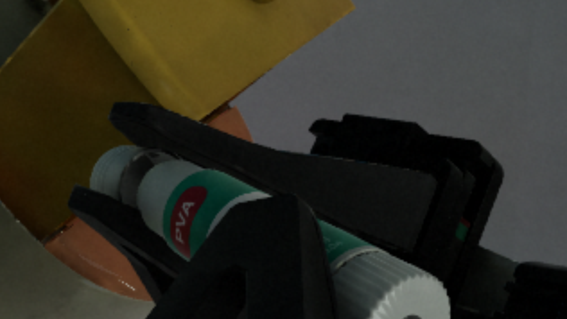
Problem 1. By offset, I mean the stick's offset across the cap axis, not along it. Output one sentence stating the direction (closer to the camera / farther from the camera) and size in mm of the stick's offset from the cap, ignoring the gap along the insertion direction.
The stick is 1.7 mm closer to the camera.

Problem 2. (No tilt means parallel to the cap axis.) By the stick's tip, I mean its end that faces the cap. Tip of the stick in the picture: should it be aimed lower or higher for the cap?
lower

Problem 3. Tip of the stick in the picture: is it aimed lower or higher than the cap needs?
higher

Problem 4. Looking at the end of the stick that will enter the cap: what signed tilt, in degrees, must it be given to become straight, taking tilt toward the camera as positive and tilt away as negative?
-7°
